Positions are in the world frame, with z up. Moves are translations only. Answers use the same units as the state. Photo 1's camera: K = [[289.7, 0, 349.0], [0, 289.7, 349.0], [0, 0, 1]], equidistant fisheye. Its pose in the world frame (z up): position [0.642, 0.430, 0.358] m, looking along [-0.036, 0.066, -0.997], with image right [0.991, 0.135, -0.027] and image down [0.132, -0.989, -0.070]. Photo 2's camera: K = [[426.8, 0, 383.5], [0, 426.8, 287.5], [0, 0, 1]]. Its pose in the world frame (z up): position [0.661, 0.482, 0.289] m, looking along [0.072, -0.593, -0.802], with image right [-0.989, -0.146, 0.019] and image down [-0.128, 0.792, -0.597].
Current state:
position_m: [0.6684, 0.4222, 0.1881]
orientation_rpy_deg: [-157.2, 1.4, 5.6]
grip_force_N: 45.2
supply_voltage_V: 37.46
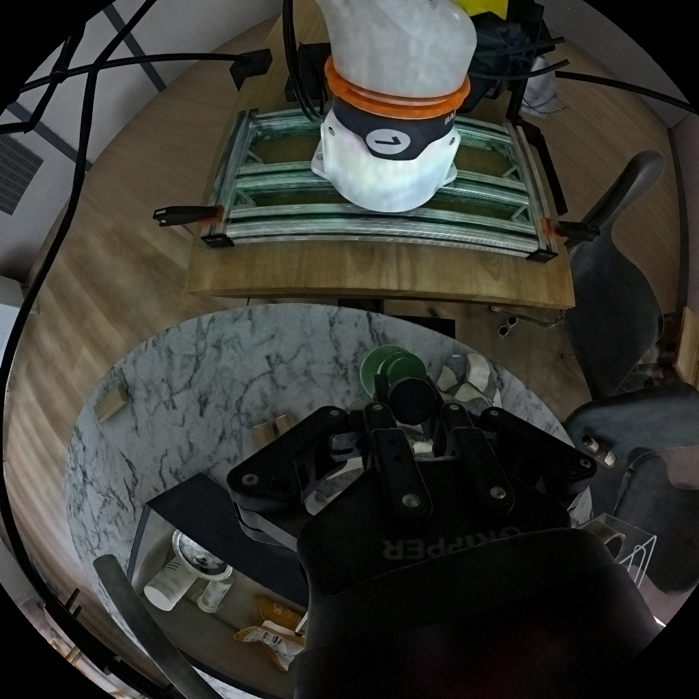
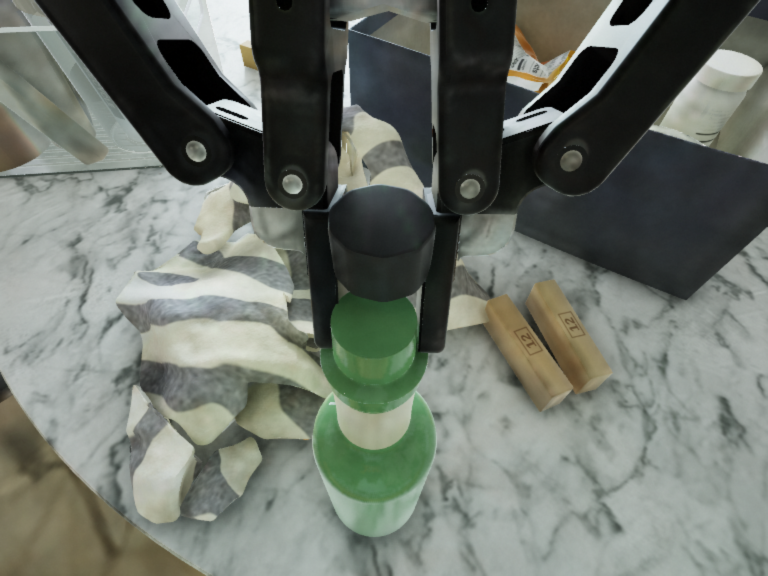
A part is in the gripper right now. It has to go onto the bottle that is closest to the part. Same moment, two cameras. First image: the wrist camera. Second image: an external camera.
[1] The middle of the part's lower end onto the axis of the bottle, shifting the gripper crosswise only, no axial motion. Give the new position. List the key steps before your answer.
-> Now at [0.6684, 0.4222, 0.1881]
Move by [0.0000, 0.0114, 0.0000]
x: 0.6684 + 0.0000 = 0.6684
y: 0.4222 + 0.0114 = 0.4336
z: 0.1881 + 0.0000 = 0.1881
Answer: [0.6684, 0.4336, 0.1881]
